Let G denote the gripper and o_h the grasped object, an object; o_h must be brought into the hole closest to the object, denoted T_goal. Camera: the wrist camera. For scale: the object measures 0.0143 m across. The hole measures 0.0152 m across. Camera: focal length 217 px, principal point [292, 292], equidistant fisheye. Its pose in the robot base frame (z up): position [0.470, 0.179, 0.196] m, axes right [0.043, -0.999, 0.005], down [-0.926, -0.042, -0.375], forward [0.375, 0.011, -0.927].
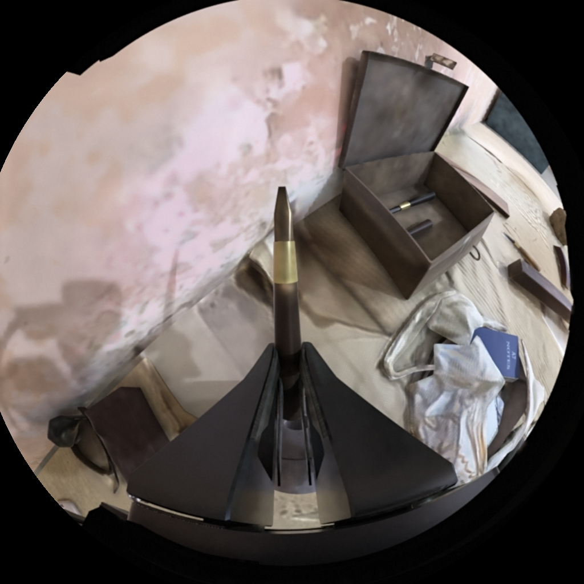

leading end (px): [291, 412]
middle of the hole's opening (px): [297, 422]
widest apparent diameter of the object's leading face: 27 px
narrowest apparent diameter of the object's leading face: 18 px
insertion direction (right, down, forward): [0.03, 1.00, 0.05]
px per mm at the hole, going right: 1.8
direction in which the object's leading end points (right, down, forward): [0.03, 0.96, 0.26]
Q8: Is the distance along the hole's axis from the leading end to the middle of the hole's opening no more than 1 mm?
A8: no
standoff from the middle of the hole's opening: 8.3 mm
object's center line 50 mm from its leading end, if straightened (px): [287, 322]
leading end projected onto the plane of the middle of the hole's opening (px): [291, 424]
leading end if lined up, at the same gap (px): [297, 410]
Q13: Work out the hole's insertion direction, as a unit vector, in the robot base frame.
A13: [-0.90, -0.08, -0.42]
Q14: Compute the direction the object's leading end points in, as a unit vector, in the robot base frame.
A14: [-0.79, -0.07, -0.60]
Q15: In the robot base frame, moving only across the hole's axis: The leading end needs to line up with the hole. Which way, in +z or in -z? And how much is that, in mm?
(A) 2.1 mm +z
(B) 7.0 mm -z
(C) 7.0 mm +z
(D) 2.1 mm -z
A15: D
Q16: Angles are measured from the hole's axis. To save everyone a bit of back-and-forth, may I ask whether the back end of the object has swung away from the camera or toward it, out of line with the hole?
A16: Toward
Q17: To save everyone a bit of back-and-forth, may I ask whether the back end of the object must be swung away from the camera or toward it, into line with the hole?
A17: Away
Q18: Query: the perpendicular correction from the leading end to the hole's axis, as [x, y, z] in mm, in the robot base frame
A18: [1.2, -3.3, -2.1]
